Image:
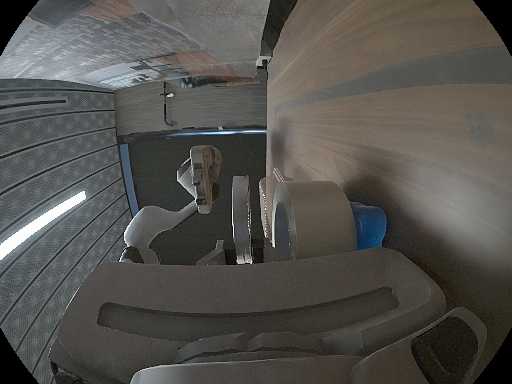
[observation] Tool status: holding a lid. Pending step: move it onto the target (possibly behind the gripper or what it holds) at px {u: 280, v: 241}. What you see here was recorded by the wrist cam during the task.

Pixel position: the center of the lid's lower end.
(249, 219)
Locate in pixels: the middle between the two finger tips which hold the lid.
(243, 245)
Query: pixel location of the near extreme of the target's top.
(295, 245)
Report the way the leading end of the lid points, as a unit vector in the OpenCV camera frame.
[1.00, -0.04, 0.07]
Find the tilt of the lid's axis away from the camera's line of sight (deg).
88.0
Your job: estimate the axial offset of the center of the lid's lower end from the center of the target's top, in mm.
28.9
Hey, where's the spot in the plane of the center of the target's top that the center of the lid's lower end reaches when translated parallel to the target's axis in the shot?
(279, 218)
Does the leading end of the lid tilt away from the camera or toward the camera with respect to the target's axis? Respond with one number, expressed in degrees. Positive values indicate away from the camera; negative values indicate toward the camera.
0.1
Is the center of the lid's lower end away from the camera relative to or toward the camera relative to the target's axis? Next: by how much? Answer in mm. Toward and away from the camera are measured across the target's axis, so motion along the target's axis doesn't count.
Unclear from this view: somewhere between 9.0 mm toward and 13.0 mm away. I'd look again from closer, or from another side.
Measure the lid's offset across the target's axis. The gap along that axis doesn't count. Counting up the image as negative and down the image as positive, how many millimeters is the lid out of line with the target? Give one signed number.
-22.4 mm
